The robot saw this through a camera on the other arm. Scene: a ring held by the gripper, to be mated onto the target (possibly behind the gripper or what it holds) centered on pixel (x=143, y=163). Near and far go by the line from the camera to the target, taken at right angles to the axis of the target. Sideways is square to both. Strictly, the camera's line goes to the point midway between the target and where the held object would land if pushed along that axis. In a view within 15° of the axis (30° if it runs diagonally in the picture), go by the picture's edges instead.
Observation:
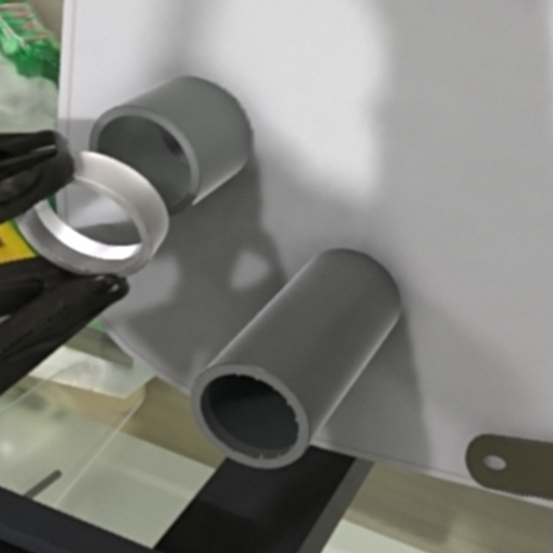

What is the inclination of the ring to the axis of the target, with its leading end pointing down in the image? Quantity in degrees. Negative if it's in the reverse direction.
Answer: -15

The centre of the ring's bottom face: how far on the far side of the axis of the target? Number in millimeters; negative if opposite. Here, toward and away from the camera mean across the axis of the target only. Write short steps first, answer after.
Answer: Leading end at (102, 204), target at (143, 163)
Gap along the axis ≈ 17.4 mm
Pushed straight on, it lands at (154, 170)
Its miss has a component of 3.9 px towards the camera
Scale that way ≈ 3.67 px/mm
Offset = 3.9 / 3.67 = 1.1 mm
So: -1.1

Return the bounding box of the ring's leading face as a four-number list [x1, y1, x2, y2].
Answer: [33, 150, 168, 253]

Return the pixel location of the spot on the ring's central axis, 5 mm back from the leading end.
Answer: (90, 220)

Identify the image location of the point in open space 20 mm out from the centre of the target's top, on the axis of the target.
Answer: (81, 201)

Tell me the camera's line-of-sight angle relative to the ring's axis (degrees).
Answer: 48°
